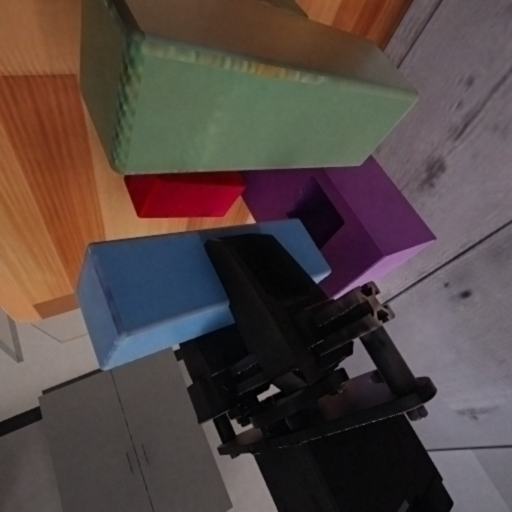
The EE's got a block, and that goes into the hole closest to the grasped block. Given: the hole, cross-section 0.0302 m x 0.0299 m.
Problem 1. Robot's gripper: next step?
Tilt the block's tail end 2° toward the bottom of the picture and 9° to the far side, pivoting on its leading end. Shift the block 18.5 mm toward the top of the picture and 4.1 mm to the far side. Then push it straight in.
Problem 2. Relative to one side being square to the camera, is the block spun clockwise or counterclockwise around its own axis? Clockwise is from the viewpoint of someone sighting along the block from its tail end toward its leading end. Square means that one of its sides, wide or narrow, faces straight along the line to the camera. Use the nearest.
Counterclockwise
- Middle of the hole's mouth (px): [312, 217]
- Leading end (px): [296, 260]
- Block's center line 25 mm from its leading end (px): [257, 270]
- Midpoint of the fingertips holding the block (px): [212, 262]
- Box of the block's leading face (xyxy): [266, 216, 334, 302]
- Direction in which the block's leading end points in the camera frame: [0.74, -0.15, 0.66]
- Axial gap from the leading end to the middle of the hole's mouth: 19.6 mm
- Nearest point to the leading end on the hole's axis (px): [282, 223]
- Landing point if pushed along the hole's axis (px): [326, 251]
